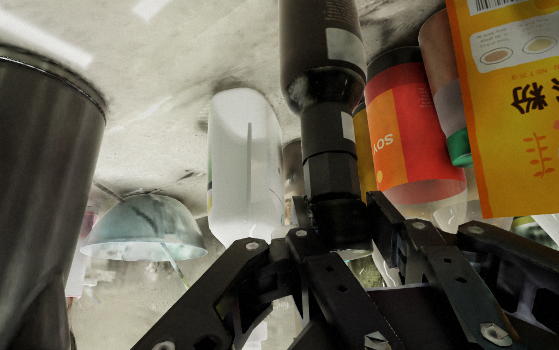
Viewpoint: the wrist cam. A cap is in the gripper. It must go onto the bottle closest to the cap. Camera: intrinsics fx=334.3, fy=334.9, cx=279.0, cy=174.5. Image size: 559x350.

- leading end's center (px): [334, 209]
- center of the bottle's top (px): [333, 200]
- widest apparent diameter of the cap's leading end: 64 px
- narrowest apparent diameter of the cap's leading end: 19 px
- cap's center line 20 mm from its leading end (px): [339, 247]
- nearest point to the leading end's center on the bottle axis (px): [333, 207]
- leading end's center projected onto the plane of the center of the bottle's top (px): [333, 202]
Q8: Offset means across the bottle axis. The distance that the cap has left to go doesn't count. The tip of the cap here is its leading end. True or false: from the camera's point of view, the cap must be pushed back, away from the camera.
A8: False
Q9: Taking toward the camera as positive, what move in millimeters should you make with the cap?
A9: 3.7 mm
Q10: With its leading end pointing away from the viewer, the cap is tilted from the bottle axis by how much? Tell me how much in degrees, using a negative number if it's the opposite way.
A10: 1
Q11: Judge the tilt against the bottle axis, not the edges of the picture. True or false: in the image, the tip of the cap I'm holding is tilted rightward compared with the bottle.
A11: False
